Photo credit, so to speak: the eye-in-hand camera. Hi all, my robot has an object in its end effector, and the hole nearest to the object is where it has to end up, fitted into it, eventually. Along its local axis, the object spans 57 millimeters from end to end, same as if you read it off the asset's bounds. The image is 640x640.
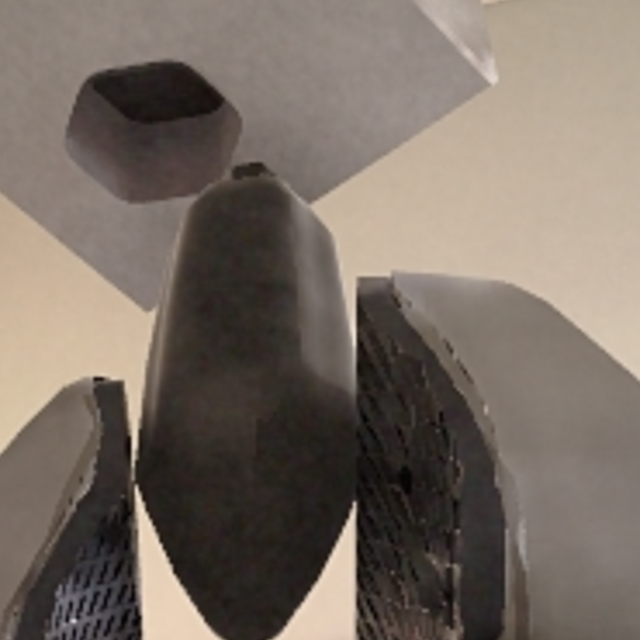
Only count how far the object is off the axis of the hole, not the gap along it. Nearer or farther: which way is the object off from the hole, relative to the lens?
Farther
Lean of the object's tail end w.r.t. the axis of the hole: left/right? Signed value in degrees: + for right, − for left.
0.3
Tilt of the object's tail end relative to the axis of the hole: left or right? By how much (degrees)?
0.3° right
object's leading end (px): (251, 182)
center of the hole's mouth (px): (152, 134)
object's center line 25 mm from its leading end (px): (250, 345)
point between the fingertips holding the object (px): (244, 395)
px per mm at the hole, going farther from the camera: 7.6
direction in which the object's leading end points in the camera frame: [0.04, -0.60, 0.80]
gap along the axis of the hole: 4.3 mm
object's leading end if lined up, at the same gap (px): (149, 158)
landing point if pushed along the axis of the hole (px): (252, 158)
